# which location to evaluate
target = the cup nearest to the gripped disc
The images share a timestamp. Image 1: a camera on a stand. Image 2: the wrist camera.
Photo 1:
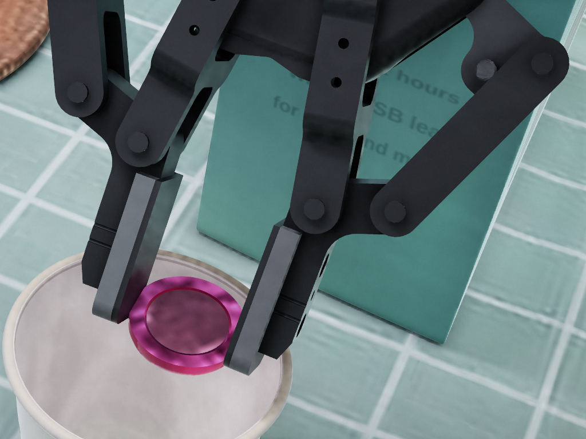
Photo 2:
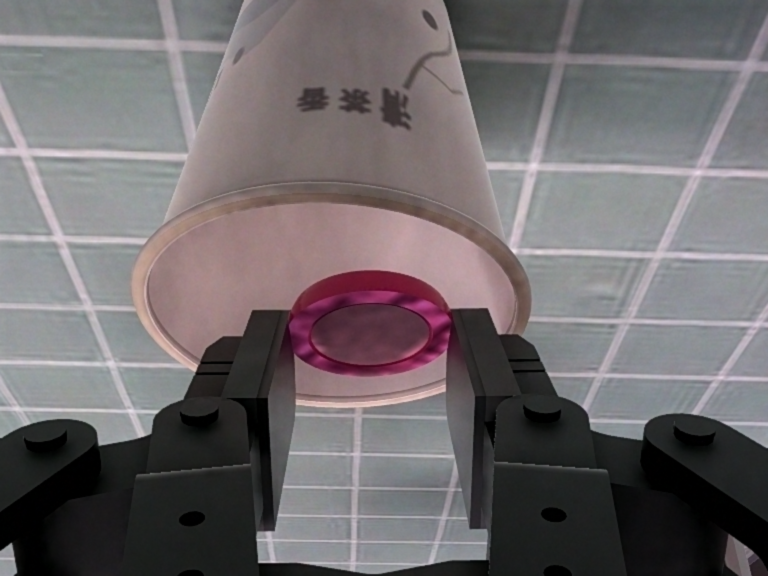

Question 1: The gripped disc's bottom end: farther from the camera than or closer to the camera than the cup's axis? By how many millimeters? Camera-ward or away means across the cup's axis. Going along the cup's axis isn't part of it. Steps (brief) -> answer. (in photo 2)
Photo 2: leading end at x=370, y=309, cup at x=333, y=317
Photo 1: leading end at x=184, y=335, cup at x=150, y=345
Let g be the gap along the axis, d the offset away from photo 2's camera, and s the offset to the right in photo 2
s ≈ 6.7 mm
In photo 2 it looks -1.8 mm out along the axis: 0.83 g + 0.55 d - 0.01 s = -1.8
In photo 1 it looks 3.8 mm out along the axis: 0.66 g - 0.71 d - 0.24 s = 3.8
Solving: g = 1.8 mm, d = -5.9 mm
Answer: closer, 5.9 mm

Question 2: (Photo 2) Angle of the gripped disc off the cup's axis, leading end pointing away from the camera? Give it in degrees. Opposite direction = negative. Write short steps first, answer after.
If it were straight, the gripped disc would be seen about 56° from end-on
It's seen about 57° from end-on
Its back end leans 57 - 56 = 1° farther from the camera, so its leading end points closer to the camera
Answer: -1

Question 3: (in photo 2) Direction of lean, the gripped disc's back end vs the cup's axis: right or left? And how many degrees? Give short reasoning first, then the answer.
Leading end at x=370, y=309
10 mm back along its center line: x=370, y=357
If it were straight, that would be at x=369, y=356
The difference has a component of 1.2 px right
At about 5.74 px/mm, that's 1.2 / 5.74 = 0.2 mm
Its back end leans asin(0.2 / 10) = 1° that way, so its leading end points left
Answer: right, 1 deg

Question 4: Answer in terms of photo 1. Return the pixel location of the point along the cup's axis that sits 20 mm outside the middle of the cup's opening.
x=159, y=291

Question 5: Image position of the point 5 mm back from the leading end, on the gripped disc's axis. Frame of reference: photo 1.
x=187, y=323

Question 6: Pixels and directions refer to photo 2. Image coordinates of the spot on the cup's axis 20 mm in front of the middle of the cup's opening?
x=329, y=413

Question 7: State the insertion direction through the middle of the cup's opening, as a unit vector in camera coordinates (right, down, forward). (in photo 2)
[0.00, -0.81, 0.58]

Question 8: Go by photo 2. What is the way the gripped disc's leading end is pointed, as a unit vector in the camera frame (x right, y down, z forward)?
[-0.02, -0.82, 0.57]

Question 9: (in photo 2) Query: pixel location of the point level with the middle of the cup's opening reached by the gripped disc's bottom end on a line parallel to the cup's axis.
x=370, y=300

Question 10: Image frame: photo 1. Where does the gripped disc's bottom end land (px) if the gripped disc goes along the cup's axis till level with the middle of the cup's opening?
x=184, y=340
